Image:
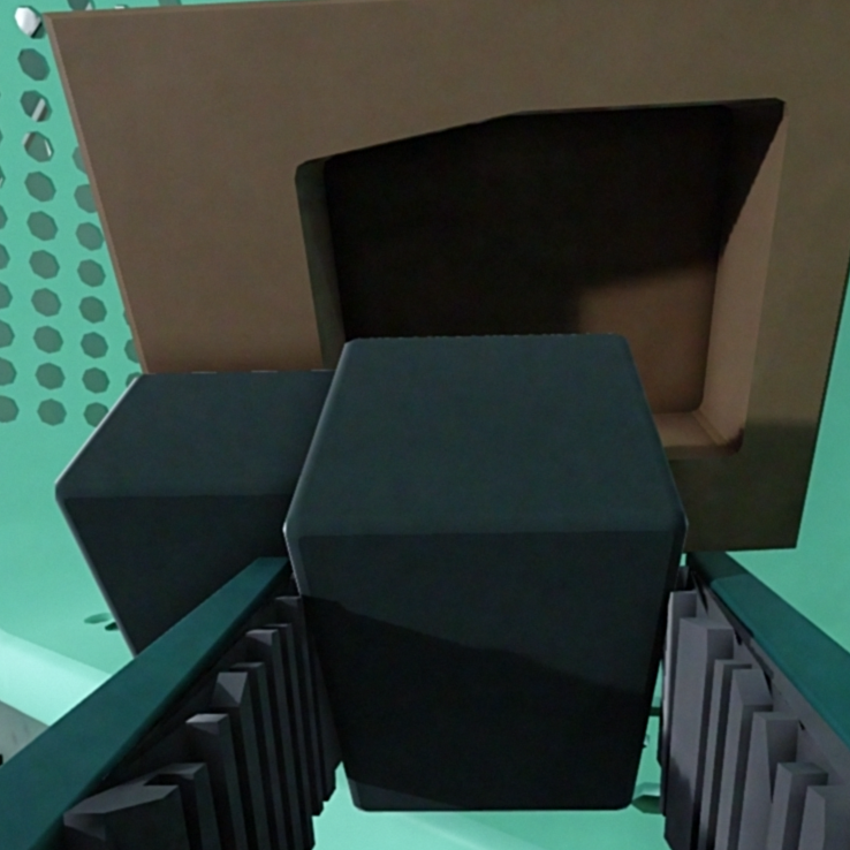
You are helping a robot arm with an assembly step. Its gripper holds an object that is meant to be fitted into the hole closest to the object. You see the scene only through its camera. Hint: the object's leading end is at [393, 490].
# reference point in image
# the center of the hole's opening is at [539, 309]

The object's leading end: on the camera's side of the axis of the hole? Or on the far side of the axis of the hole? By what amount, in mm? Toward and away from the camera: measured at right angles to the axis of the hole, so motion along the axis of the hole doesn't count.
far side, 22 mm
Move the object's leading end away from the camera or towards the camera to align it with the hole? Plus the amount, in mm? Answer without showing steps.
towards, 22 mm
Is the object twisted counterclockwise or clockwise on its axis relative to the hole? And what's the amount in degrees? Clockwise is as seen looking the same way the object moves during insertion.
clockwise, 1 degree
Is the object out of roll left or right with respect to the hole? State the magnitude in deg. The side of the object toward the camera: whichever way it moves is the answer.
right, 1 degree
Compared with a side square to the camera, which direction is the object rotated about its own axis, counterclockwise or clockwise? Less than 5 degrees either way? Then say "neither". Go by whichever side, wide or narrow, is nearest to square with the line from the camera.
counterclockwise
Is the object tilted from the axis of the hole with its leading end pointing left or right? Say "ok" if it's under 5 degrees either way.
ok
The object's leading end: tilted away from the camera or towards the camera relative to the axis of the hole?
towards
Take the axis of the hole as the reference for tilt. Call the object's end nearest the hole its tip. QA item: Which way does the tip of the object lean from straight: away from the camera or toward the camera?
The tip leans 11° toward the camera.
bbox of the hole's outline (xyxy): [297, 98, 781, 466]
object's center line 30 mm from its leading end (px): [368, 643]
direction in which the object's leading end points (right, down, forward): [0.01, -0.67, 0.75]
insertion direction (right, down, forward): [-0.02, -0.52, 0.86]
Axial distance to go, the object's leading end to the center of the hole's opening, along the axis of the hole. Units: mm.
Can't tell exactly from nearly end-on: about 10 to 23 mm. A look from the side would settle it.
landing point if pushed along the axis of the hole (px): [400, 454]
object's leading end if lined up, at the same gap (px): [548, 330]
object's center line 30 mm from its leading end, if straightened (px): [371, 603]
